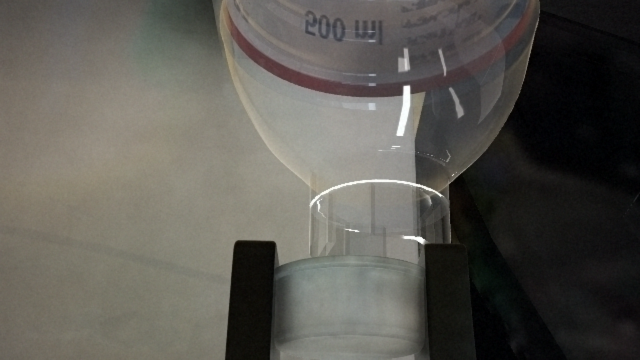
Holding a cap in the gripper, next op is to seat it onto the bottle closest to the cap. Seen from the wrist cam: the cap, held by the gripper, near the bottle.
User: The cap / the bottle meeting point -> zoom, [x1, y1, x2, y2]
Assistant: [170, 20, 510, 360]
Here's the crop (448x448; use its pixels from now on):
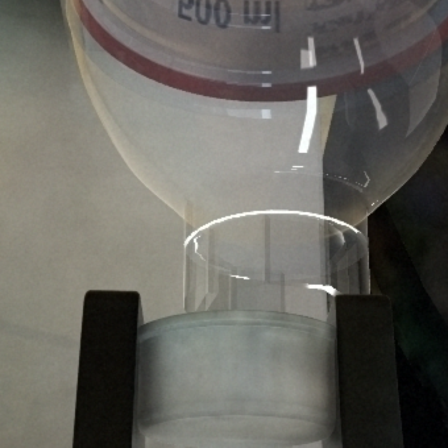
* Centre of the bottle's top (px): (276, 308)
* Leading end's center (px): (236, 341)
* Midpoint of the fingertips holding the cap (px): (237, 318)
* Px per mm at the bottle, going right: 7.4
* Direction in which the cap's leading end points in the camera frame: [0.01, -0.92, 0.40]
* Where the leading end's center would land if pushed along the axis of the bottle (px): (236, 312)
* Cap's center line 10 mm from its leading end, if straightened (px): (236, 415)
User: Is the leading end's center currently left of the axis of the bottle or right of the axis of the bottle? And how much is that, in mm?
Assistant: 5 mm left
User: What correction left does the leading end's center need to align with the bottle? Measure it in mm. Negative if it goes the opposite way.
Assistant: -5
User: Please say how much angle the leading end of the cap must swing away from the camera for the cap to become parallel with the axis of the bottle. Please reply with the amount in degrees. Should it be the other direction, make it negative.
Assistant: 1
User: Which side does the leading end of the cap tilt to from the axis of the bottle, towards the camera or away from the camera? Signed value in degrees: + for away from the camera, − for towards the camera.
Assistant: -1
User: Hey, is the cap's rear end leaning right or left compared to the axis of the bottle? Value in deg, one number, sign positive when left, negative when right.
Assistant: -1
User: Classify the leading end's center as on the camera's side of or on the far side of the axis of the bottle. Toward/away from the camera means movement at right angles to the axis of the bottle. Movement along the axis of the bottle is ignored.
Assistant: Far side
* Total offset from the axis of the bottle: 6 mm
